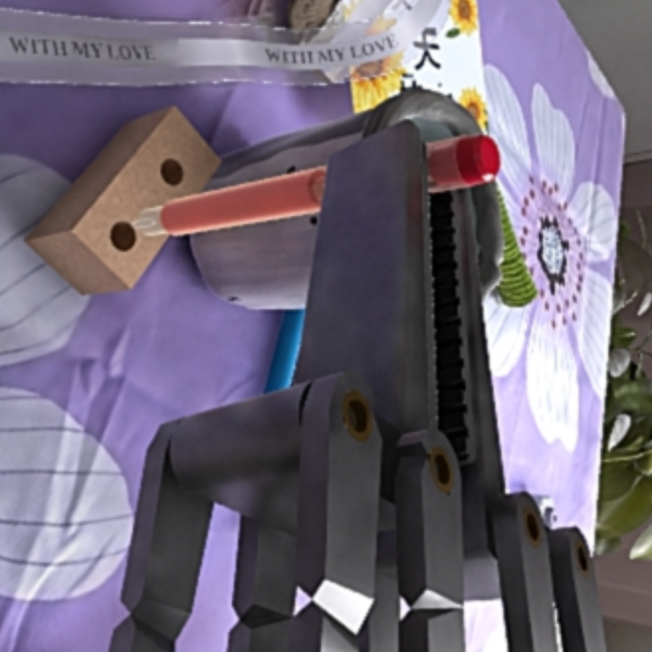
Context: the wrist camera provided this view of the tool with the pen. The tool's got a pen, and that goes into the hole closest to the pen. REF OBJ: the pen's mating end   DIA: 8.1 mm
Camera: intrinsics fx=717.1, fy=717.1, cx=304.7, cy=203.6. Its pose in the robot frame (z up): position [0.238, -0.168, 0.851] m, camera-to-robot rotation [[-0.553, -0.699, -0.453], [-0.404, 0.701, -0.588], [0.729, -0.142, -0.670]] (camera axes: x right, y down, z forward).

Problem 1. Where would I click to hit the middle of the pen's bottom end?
(134,225)

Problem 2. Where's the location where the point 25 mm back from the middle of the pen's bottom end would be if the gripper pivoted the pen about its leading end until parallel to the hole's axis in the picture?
(183,214)

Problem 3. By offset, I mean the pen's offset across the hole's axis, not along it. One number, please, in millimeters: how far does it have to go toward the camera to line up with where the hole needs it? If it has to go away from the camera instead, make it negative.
+2 mm

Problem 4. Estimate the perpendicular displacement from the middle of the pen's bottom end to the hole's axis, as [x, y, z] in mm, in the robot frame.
[-1.2, 3.0, 0.0]

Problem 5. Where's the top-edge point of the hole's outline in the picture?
(120,221)

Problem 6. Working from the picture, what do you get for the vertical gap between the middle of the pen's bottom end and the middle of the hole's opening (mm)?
5

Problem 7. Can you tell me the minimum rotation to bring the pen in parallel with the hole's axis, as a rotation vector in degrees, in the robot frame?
[0, 1, 0]

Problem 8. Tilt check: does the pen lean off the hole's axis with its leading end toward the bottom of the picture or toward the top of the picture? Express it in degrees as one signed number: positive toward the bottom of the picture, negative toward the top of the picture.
-0.7

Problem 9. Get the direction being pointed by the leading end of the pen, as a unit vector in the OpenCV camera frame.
[-0.73, 0.13, 0.67]

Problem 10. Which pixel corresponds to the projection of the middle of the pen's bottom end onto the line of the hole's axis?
(131,234)

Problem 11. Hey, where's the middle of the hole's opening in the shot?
(123,236)

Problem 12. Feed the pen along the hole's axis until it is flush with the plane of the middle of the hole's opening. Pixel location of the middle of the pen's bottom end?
(126,226)

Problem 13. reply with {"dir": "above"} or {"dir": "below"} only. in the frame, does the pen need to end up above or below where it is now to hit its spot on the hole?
{"dir": "below"}

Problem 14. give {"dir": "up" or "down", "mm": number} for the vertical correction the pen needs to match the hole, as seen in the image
{"dir": "down", "mm": 3}

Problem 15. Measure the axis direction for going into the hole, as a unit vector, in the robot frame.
[0.00, 0.00, -1.00]

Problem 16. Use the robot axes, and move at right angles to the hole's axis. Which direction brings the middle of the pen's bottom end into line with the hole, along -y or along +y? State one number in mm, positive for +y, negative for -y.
3

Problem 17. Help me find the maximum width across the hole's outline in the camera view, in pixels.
30

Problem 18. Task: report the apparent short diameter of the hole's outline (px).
26

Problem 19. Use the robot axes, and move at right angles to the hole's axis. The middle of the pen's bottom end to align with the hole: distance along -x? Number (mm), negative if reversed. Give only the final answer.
1
